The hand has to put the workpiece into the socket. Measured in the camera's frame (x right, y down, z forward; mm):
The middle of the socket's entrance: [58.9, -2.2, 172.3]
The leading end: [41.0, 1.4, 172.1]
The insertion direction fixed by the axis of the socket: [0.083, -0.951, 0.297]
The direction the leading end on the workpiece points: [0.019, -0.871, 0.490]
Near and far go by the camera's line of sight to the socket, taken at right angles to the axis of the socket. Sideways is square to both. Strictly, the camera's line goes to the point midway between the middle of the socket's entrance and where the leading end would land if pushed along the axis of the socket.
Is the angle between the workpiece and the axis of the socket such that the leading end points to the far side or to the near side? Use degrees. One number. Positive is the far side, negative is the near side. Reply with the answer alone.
11
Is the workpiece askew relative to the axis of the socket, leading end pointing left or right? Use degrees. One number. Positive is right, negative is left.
-7
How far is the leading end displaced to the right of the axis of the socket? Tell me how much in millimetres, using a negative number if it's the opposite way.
-17.2
